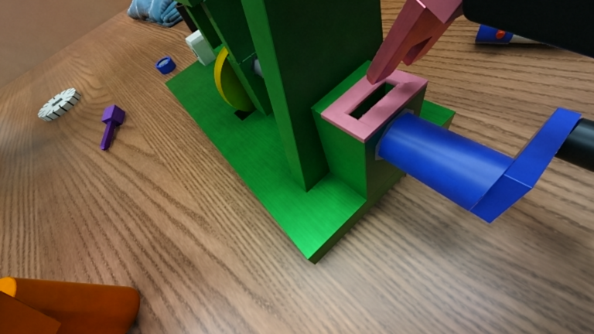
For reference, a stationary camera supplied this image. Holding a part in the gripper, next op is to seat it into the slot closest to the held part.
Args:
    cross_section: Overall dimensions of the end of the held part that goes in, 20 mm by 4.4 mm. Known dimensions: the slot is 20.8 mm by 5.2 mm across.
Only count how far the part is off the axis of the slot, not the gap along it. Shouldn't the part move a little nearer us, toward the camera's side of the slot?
No

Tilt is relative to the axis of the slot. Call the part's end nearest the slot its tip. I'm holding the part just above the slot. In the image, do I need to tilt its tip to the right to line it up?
Yes

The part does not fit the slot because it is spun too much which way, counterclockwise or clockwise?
clockwise

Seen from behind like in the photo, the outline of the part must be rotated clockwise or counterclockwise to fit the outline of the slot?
counterclockwise

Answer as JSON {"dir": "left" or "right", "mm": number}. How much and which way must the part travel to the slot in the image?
{"dir": "left", "mm": 5.4}

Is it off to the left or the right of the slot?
right

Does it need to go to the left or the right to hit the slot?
left

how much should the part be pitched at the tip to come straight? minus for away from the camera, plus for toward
+10.8°

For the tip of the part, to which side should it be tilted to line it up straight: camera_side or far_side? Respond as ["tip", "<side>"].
["tip", "camera_side"]
